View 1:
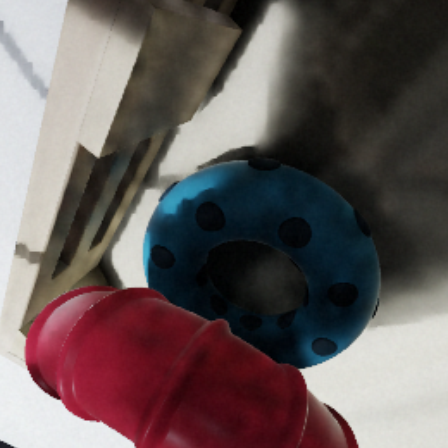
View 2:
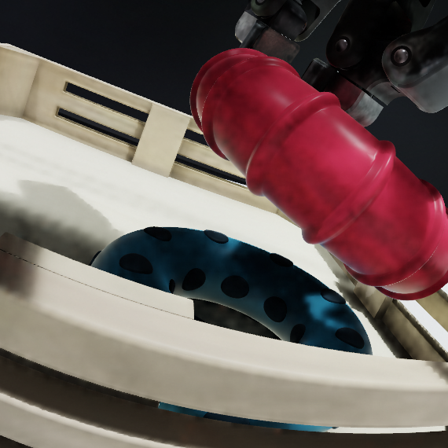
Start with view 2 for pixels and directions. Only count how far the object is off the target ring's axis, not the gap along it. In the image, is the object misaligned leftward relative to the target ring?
No
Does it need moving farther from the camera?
No.
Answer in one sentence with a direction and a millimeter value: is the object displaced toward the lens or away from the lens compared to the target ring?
It is displaced 3.6 mm away from the lens.
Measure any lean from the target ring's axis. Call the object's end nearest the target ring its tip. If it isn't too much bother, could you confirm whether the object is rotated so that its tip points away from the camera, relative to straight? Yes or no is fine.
No
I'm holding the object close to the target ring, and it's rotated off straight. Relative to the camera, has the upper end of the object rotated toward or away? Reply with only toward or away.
away
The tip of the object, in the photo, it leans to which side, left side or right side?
left
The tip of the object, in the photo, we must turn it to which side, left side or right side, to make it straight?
right
